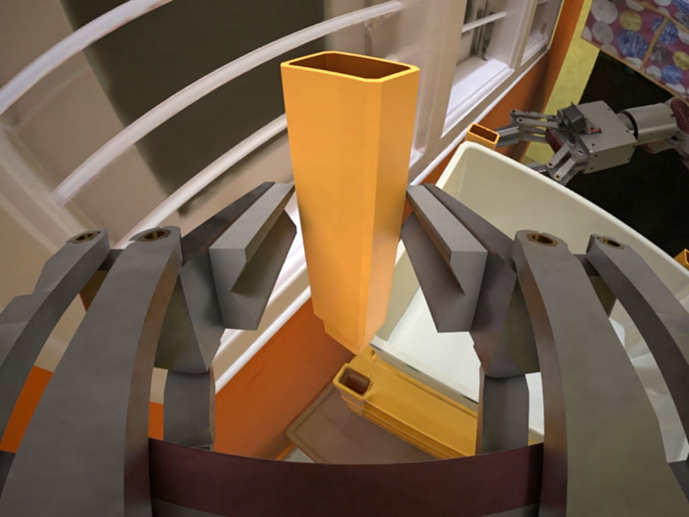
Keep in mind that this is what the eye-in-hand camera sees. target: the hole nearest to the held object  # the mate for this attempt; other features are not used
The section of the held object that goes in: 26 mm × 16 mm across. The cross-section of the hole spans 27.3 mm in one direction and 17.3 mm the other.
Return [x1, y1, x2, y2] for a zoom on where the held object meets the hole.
[240, 140, 500, 400]
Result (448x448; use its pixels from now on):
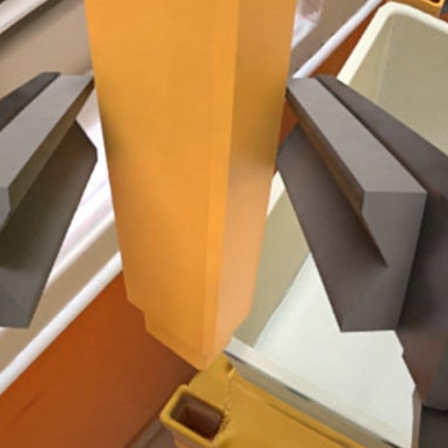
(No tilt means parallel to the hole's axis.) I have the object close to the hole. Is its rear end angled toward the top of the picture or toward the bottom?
Top
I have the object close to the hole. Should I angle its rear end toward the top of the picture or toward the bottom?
Bottom
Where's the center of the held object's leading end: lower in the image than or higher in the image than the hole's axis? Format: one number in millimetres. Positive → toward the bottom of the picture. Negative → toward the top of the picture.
-7.4
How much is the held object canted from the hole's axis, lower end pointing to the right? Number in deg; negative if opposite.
-2
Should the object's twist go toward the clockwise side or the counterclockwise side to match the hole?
counterclockwise
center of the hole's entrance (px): (195, 416)
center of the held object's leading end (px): (187, 333)
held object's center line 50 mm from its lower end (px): (187, 240)
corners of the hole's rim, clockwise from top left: (184, 392), (223, 416), (207, 441), (167, 416)
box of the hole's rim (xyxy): [167, 392, 223, 441]
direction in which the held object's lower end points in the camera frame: [0.01, 0.67, 0.75]
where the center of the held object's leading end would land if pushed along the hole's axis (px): (195, 404)
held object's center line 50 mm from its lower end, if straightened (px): (181, 276)
